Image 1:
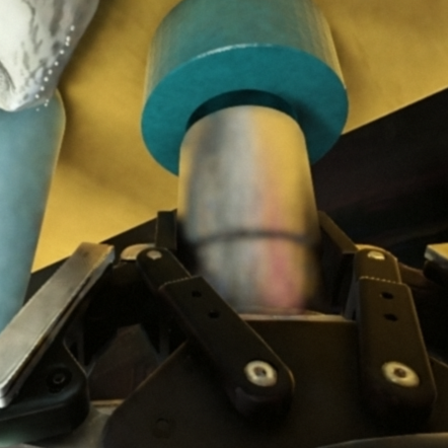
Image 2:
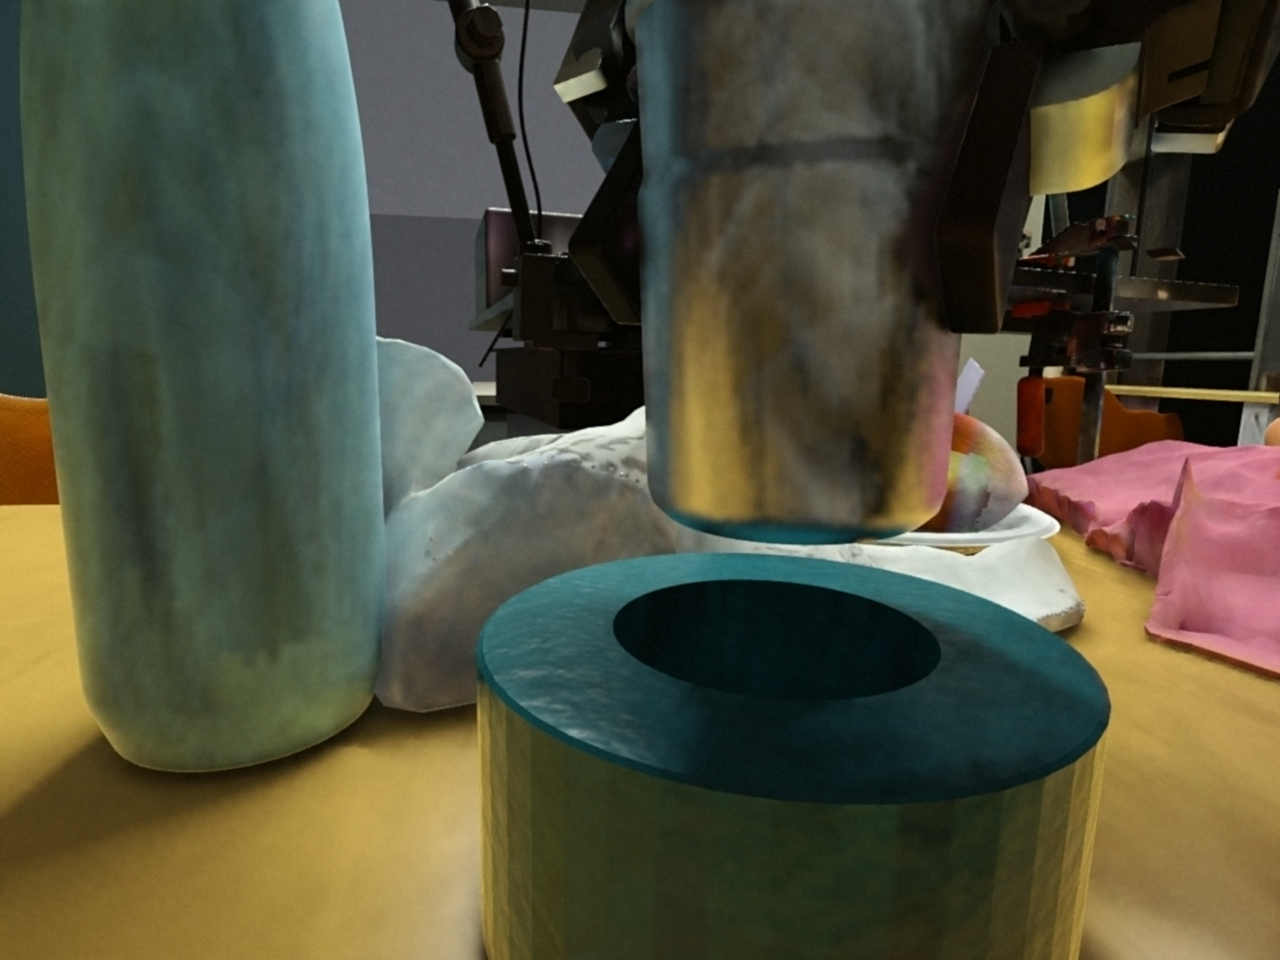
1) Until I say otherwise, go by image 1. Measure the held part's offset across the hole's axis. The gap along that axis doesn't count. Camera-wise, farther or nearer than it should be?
Nearer
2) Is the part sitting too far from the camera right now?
No
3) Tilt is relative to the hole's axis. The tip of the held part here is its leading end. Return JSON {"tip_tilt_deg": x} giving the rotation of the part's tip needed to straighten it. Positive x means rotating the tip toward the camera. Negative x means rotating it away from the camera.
{"tip_tilt_deg": -4}
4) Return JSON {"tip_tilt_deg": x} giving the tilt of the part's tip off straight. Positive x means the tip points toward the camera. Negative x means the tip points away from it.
{"tip_tilt_deg": 4}
